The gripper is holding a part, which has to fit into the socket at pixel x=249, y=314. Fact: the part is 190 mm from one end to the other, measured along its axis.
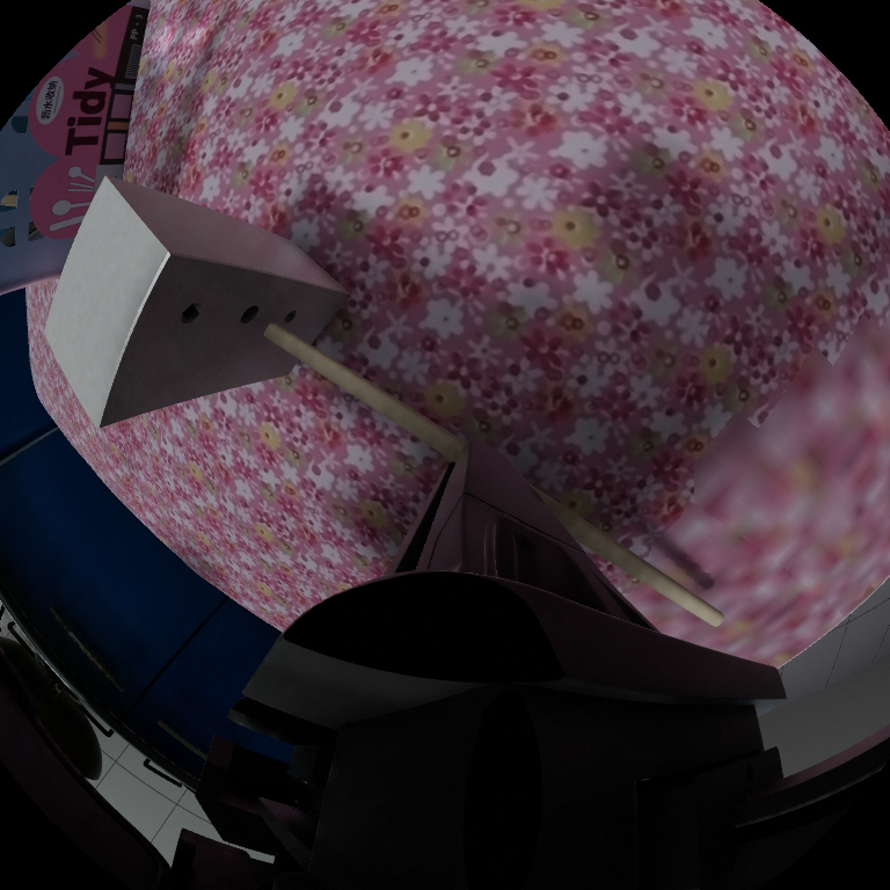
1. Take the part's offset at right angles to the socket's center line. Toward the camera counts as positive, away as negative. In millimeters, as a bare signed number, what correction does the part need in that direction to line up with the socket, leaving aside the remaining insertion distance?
7.4

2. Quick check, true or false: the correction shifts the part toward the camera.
True

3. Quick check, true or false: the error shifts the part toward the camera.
False

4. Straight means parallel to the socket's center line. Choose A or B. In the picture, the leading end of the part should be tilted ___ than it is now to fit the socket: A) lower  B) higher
B
